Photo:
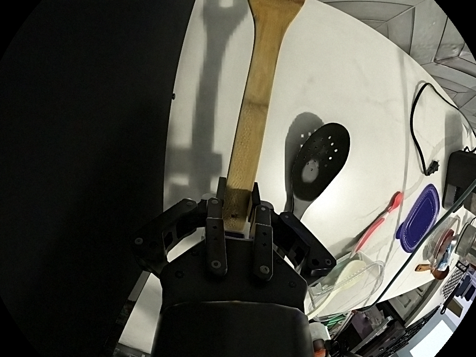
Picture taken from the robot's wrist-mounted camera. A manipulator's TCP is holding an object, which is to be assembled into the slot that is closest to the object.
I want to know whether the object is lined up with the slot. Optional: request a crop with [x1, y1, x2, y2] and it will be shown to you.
[170, 140, 300, 270]
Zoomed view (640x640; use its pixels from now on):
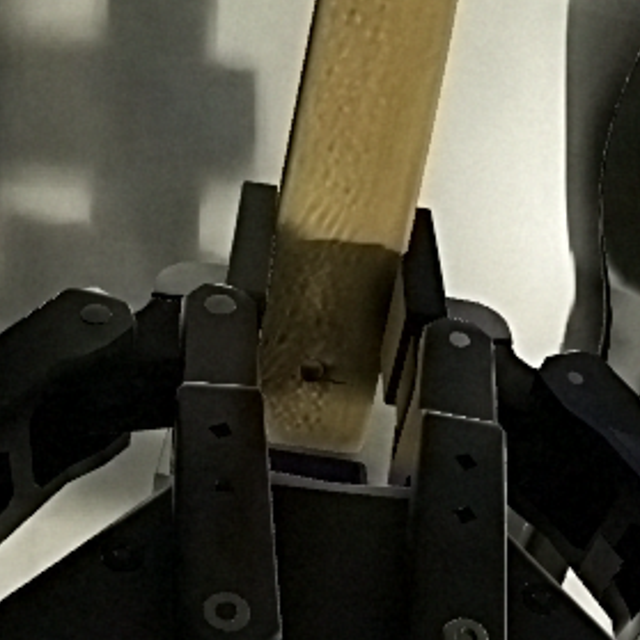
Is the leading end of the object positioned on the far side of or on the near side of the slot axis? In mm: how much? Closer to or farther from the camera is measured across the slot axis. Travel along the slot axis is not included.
9 mm to the far side
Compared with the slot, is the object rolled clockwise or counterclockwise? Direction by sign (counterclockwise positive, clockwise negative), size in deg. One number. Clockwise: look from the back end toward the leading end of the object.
1
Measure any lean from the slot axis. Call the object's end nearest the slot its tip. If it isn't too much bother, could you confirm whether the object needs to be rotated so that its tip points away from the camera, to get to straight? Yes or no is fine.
No
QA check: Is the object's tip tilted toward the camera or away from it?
The tip is tilted 4° away from the camera.
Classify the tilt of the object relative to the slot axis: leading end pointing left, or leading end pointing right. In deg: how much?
0°
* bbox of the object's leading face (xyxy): [239, 415, 360, 457]
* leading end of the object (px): [300, 436]
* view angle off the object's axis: 56°
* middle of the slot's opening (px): [294, 468]
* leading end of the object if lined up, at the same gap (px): [296, 457]
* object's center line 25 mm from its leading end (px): [321, 331]
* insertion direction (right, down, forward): [-0.19, 0.95, 0.24]
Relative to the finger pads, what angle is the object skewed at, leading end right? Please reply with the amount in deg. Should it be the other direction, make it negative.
-1
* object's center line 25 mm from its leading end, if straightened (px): [323, 327]
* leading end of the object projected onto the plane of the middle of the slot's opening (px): [298, 446]
